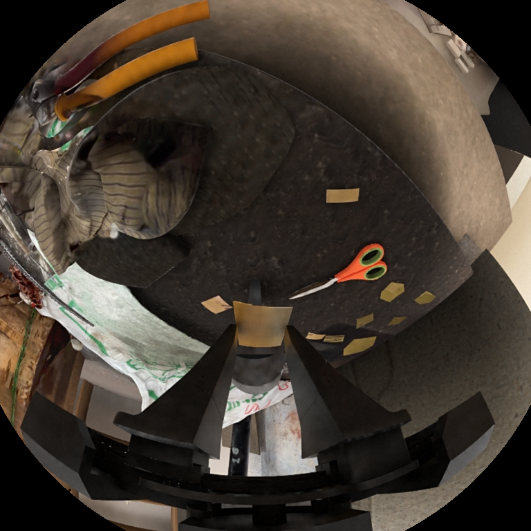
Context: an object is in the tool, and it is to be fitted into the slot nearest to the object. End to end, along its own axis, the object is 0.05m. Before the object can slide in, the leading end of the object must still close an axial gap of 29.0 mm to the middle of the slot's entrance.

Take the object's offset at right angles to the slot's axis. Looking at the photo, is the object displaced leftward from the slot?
No

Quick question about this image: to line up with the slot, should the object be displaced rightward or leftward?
It should be displaced leftward.

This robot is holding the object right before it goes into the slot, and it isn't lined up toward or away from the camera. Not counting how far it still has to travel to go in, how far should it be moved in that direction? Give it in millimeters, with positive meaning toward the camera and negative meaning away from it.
-4 mm

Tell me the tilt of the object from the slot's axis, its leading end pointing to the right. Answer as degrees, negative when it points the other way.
0
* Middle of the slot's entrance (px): [253, 356]
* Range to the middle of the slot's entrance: 16.8 cm
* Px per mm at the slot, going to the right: 1.3
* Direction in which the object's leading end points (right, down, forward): [-0.01, 0.73, 0.69]
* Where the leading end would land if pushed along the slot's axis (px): [260, 361]
